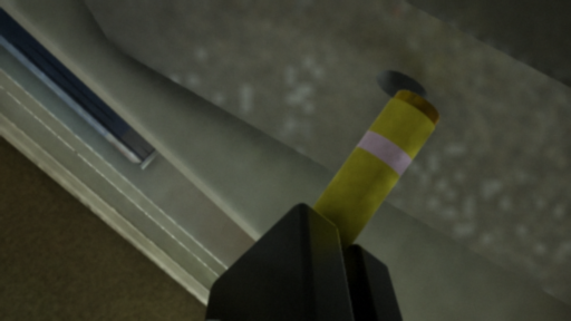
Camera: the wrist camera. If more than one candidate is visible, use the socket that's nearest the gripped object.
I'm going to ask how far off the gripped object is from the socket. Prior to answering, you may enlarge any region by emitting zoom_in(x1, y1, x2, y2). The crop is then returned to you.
zoom_in(310, 20, 560, 270)
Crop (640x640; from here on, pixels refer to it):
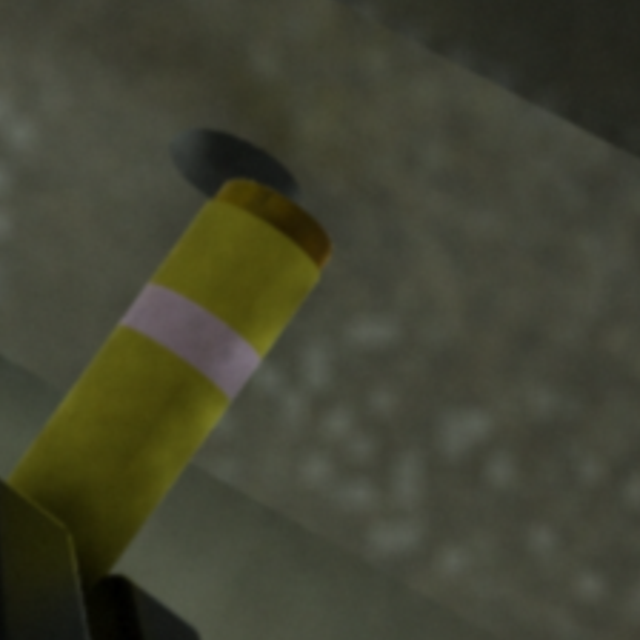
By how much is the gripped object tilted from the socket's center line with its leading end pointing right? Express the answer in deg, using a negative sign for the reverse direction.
+7
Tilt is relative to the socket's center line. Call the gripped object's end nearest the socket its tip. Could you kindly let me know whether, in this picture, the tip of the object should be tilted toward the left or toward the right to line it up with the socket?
The tip should be tilted toward the left.
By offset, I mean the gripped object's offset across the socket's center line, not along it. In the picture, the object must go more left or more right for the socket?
More left
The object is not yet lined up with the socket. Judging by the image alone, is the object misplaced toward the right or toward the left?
Toward the right
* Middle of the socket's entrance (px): (233, 174)
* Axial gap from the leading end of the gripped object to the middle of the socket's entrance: 4.4 mm
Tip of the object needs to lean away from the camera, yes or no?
Yes
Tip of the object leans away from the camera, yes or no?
No
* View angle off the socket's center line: 62 degrees
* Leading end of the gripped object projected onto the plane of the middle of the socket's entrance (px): (313, 155)
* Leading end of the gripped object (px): (281, 213)
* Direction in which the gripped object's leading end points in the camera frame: [0.59, -0.81, 0.05]
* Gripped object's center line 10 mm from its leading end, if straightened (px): (206, 351)
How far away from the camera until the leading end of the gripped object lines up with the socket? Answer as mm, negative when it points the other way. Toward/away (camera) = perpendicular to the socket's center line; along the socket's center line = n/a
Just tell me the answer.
+6.6
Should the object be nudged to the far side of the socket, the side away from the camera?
Yes
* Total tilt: 13 degrees
